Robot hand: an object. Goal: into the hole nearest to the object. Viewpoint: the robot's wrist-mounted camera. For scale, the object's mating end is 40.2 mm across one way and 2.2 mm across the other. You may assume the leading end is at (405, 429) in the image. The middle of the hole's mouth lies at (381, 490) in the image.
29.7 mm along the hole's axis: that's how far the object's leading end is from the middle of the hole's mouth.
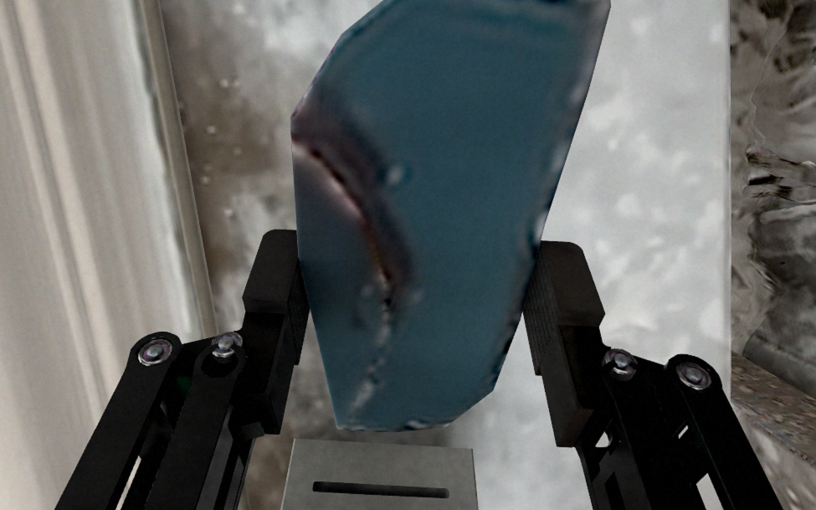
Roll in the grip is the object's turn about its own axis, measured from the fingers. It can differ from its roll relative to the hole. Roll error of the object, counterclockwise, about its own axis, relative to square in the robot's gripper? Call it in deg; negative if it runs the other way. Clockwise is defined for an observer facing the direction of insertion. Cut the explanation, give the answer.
7

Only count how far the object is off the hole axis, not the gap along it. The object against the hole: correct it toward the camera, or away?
toward the camera

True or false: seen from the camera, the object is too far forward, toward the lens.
False

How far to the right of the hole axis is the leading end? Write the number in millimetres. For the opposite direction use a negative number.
5

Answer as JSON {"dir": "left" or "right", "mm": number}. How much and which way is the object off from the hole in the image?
{"dir": "right", "mm": 5}

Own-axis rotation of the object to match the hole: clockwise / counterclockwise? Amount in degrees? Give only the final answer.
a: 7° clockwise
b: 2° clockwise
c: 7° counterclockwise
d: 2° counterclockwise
a

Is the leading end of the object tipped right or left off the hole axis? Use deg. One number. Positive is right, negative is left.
0
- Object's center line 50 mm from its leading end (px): (425, 301)
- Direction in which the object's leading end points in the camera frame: [-0.06, 0.76, 0.65]
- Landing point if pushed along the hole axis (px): (398, 479)
